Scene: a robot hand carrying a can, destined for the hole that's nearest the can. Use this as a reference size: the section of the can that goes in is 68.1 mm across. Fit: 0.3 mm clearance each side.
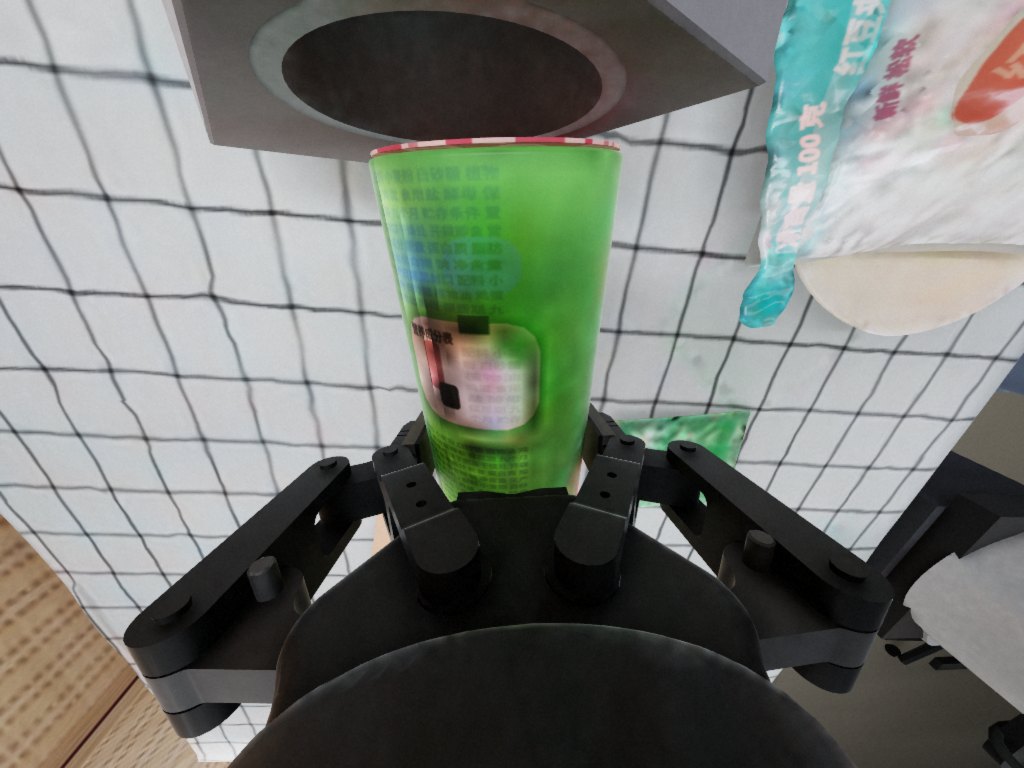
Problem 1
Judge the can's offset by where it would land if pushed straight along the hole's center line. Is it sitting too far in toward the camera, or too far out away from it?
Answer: Too far out away from it
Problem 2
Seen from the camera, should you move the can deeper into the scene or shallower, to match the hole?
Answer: Shallower
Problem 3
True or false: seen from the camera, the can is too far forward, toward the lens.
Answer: False
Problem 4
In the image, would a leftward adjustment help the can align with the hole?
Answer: Yes
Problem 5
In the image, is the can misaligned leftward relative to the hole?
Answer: No
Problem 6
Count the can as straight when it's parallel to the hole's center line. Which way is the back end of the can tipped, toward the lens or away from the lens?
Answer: Away from the lens
